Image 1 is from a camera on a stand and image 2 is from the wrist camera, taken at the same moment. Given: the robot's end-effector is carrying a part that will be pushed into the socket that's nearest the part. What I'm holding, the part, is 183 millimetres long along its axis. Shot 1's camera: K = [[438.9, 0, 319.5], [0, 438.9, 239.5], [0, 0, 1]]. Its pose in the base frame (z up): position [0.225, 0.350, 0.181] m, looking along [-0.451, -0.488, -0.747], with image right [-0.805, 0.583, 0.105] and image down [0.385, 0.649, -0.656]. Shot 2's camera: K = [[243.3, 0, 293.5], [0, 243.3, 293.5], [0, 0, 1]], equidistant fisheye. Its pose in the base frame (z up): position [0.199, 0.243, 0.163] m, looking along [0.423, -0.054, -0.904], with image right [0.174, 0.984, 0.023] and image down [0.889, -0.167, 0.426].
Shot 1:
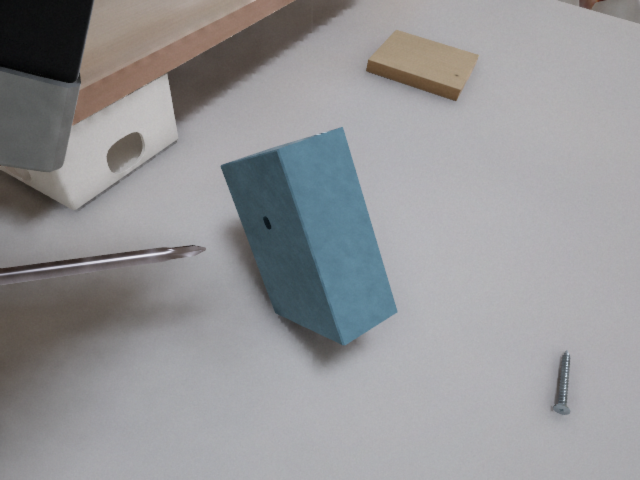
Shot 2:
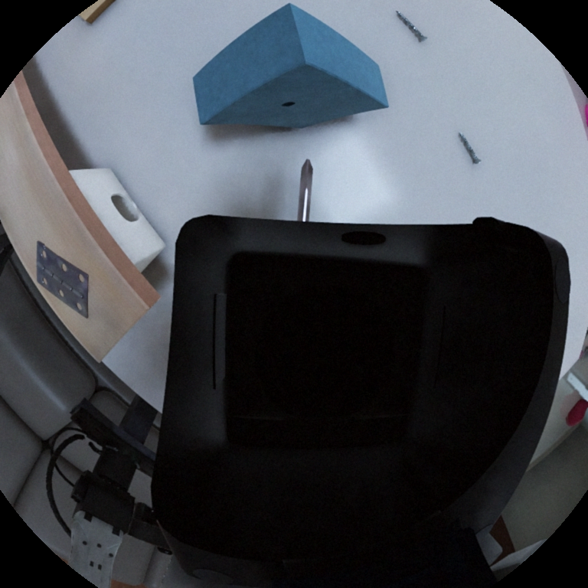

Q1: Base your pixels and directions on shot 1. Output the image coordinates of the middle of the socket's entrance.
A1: (267, 222)
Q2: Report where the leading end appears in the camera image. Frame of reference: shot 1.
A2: (205, 248)
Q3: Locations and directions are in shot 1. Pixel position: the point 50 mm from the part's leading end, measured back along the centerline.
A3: (41, 271)
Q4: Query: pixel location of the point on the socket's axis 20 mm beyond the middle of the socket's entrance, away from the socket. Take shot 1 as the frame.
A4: (220, 242)
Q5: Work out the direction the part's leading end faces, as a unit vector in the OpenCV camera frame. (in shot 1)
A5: [0.91, -0.13, 0.40]
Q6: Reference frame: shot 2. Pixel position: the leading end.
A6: (308, 159)
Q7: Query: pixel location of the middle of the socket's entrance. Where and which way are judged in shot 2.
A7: (288, 104)
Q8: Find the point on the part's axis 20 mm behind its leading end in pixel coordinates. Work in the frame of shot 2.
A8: (304, 205)
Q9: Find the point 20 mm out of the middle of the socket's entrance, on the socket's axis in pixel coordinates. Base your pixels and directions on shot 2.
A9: (296, 145)
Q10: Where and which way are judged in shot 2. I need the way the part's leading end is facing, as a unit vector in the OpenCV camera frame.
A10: [0.07, -0.94, -0.32]
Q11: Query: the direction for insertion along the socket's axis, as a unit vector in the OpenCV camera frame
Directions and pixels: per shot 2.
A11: [-0.17, -0.89, -0.42]
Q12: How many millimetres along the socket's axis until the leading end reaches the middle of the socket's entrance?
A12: 27.3 mm
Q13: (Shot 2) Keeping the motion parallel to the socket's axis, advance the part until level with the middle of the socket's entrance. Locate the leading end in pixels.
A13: (296, 99)
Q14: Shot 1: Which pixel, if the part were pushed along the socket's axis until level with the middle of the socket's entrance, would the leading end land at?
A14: (271, 220)
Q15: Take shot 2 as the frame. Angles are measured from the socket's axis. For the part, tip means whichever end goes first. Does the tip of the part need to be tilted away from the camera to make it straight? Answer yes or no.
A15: no
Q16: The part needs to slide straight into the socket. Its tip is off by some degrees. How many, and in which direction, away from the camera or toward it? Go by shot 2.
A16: 8 degrees, away from the camera.
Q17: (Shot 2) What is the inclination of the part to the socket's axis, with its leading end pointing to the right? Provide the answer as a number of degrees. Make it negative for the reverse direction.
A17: +14
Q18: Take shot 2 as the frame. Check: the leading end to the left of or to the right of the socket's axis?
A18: right
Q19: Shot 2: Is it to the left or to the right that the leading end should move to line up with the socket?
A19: left
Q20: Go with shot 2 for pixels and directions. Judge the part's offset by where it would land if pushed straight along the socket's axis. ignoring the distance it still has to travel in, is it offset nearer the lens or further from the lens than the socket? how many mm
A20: nearer the lens, 4.2 mm
